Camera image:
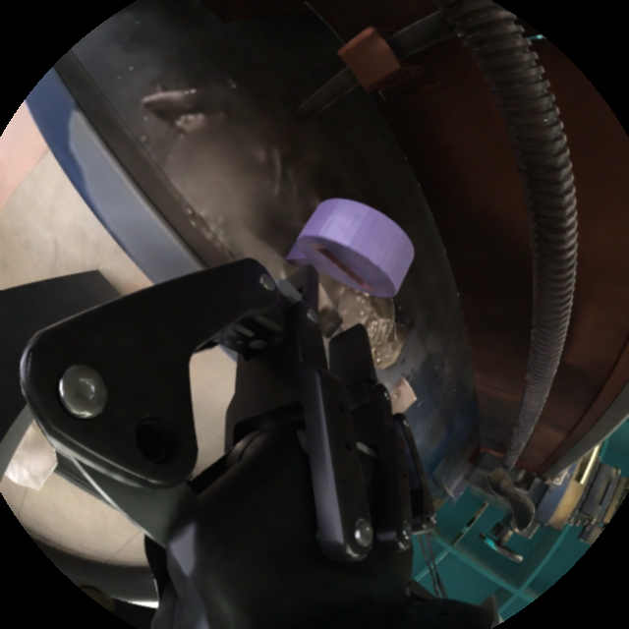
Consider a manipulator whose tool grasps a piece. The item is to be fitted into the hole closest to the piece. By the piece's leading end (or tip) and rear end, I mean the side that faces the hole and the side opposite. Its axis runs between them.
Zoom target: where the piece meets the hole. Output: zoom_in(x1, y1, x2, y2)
zoom_in(270, 200, 400, 330)
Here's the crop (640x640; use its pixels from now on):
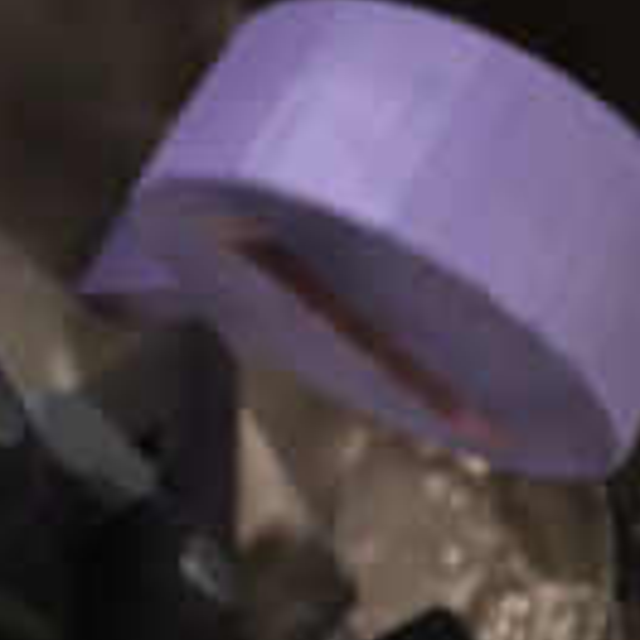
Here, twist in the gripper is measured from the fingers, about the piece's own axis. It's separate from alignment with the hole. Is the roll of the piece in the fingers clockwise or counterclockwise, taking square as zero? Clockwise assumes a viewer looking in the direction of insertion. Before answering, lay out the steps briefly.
Across its leading end, its midline runs from (255, 474) to (315, 510)
Square in the fingers, that would run from (264, 485) to (306, 498)
So it's rolled about 24° clockwise
=> Clockwise
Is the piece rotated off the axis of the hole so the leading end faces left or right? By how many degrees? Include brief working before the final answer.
Leading end at (284, 491)
10 mm back along its center line: (221, 564)
If it were straight, that would be at (237, 576)
The difference has a component of 19.0 px left
At about 9.86 px/mm, that's 19.0 / 9.86 = 1.9 mm
Its rear end leans asin(1.9 / 10) = 11° that way, so its leading end points right
=> 11 degrees right
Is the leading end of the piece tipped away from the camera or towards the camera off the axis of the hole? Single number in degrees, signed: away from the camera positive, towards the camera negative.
+4
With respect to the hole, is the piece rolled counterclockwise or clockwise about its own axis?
Clockwise
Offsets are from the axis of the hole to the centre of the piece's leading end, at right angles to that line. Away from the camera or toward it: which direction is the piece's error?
Toward the camera.
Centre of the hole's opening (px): (369, 341)
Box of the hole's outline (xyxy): [224, 239, 500, 434]
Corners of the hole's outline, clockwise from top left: (224, 241), (274, 239), (500, 434), (446, 424)
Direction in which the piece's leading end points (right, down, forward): [0.64, -0.75, 0.14]
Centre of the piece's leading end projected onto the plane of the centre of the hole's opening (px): (380, 320)
